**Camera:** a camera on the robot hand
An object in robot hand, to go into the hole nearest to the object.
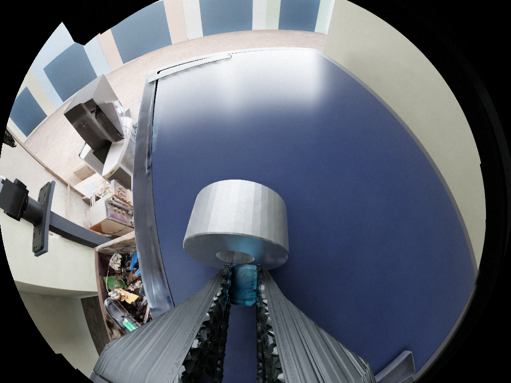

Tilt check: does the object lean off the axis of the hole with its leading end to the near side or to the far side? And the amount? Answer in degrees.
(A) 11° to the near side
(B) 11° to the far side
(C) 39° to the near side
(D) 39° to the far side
A
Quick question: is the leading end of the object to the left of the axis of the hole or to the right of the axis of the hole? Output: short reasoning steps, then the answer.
Leading end at [245, 265], hole at [235, 257]
Gap along the axis ≈ 2.8 mm
Pushed straight in, it lands at [245, 260]
Its miss has a component of 10.6 px right
Scale that way ≈ 1.83 px/mm
Offset = 10.6 / 1.83 = 5.8 mm
Answer: Right
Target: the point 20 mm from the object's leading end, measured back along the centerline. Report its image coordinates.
[242, 300]
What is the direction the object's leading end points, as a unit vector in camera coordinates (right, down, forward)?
[0.06, -0.87, 0.50]
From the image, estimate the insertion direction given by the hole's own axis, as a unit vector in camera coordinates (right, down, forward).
[0.05, -0.75, 0.66]
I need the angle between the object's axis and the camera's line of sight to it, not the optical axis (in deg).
84°
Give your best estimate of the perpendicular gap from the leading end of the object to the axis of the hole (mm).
6.6 mm
